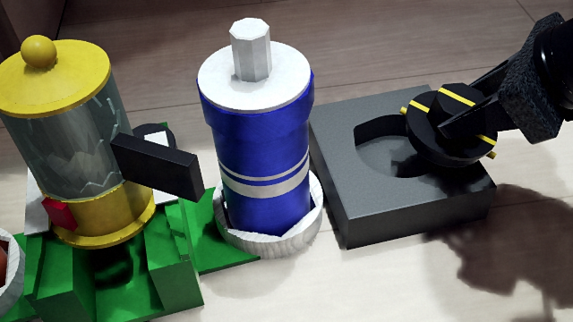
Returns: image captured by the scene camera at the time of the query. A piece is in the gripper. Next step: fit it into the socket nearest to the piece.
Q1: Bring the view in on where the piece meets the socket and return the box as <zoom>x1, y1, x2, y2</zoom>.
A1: <zoom>283, 10, 573, 300</zoom>
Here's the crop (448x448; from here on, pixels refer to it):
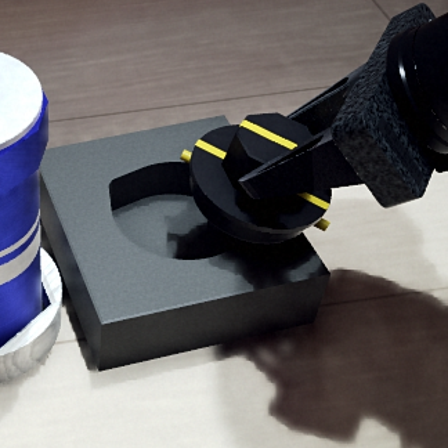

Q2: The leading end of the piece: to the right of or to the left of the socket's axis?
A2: right

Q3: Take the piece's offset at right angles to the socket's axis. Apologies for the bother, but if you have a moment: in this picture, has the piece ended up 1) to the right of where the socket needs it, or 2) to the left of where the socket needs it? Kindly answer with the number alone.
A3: 1
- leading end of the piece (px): (249, 198)
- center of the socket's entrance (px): (181, 208)
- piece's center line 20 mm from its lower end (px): (261, 173)
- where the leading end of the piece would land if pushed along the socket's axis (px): (245, 213)
